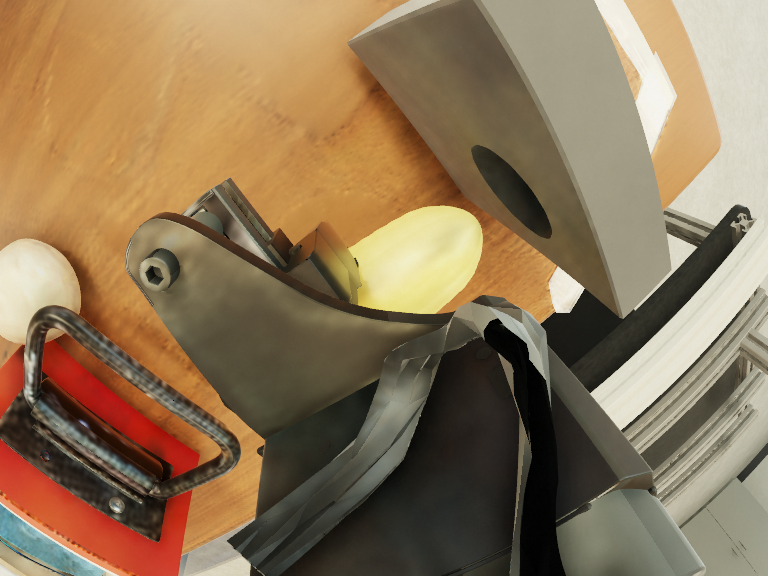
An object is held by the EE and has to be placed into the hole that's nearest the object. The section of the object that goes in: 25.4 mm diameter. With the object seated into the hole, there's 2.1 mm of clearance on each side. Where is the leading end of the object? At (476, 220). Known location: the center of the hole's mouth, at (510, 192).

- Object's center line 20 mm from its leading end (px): (420, 261)
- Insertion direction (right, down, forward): [0.76, -0.64, -0.15]
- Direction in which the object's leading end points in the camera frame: [0.80, -0.59, -0.11]
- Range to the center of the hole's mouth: 9.8 cm
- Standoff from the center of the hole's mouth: 9.1 mm
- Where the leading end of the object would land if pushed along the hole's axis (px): (500, 200)
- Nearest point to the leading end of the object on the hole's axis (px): (484, 215)

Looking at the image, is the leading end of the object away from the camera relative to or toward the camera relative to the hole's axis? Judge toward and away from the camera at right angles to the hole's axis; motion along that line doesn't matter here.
Away

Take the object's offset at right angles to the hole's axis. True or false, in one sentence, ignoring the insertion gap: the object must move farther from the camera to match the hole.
False, it must not move farther from the camera.

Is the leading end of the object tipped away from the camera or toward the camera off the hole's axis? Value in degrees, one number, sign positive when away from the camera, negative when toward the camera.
+2

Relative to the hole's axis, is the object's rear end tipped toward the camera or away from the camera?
Toward

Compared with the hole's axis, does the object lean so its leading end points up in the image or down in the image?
Down
